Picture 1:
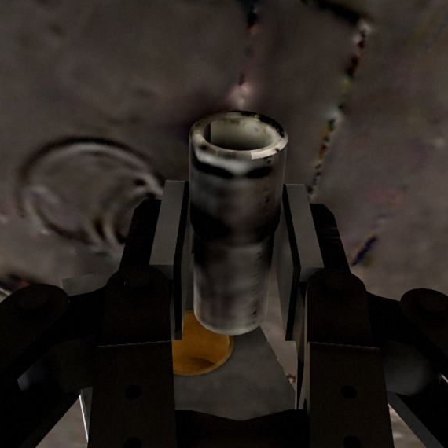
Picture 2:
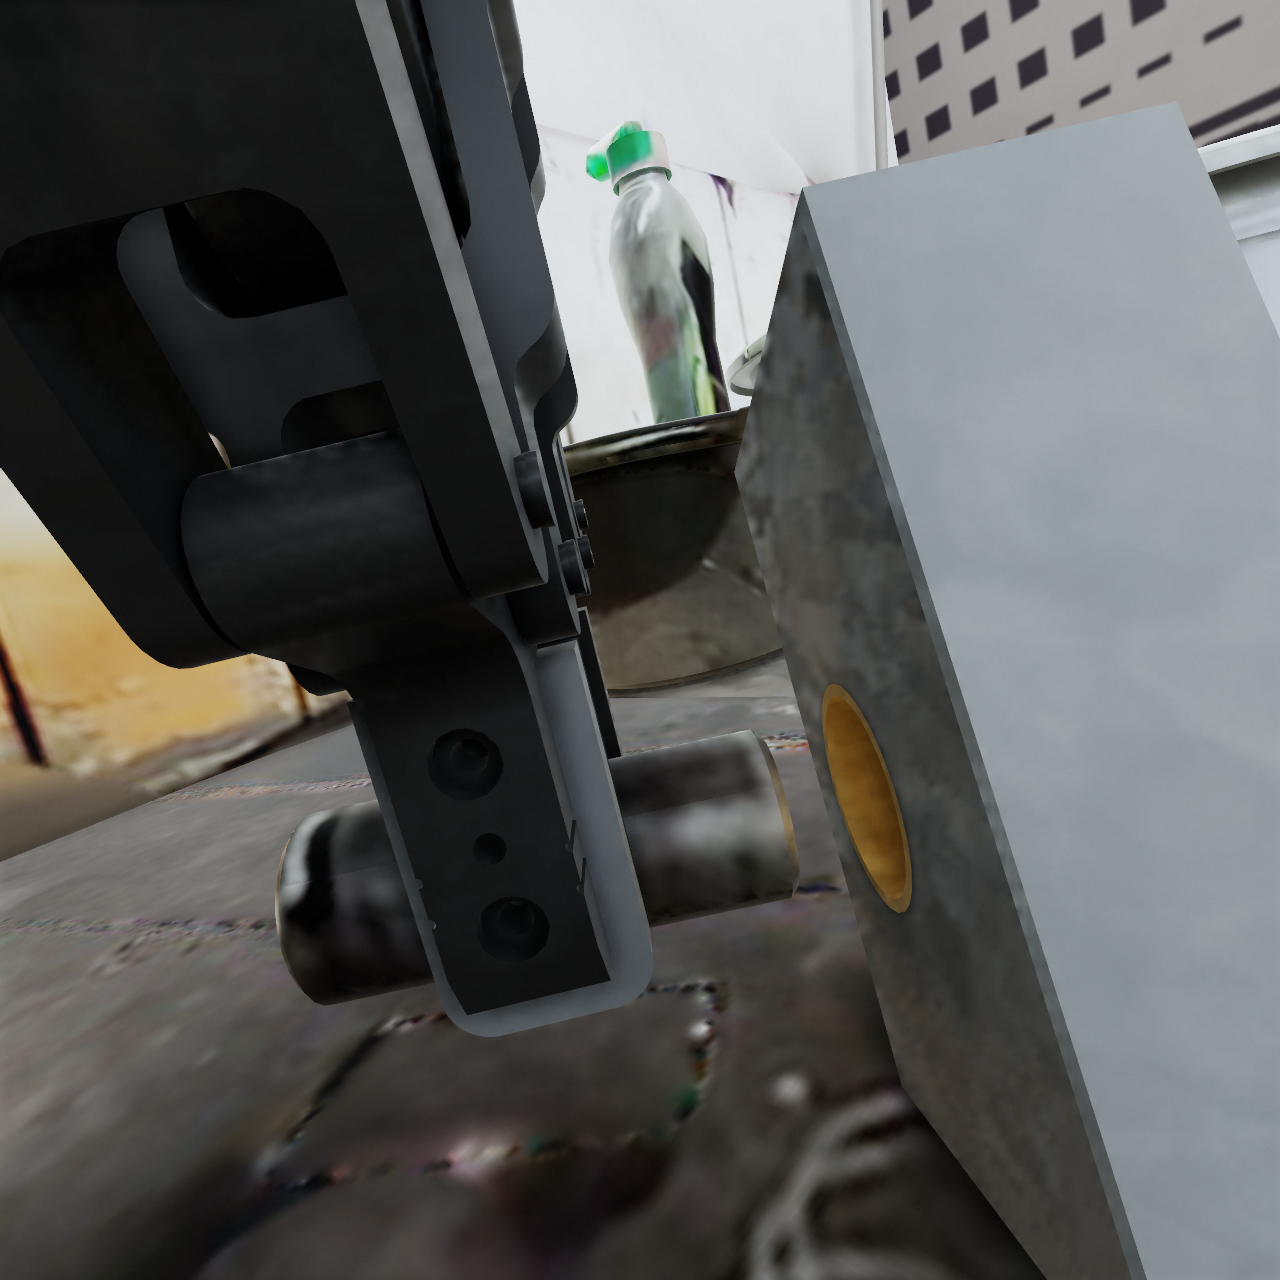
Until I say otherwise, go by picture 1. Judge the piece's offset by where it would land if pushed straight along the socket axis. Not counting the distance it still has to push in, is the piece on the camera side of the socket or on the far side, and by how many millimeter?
On the far side, 4 mm.

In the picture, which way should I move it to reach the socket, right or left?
left

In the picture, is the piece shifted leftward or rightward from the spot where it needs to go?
It's shifted rightward.

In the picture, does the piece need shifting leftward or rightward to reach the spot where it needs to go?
It needs shifting leftward.
